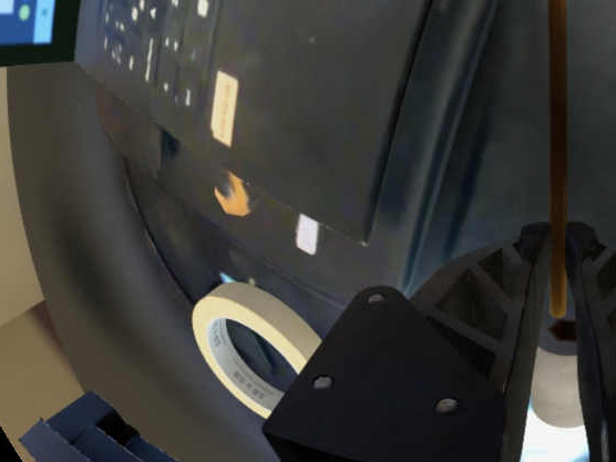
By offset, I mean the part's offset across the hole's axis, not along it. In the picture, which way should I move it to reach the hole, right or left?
right
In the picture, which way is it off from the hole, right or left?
left
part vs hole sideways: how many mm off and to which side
3.4 mm, left
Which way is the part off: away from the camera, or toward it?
toward
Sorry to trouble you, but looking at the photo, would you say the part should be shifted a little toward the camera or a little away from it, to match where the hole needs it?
away
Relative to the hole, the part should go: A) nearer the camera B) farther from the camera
B
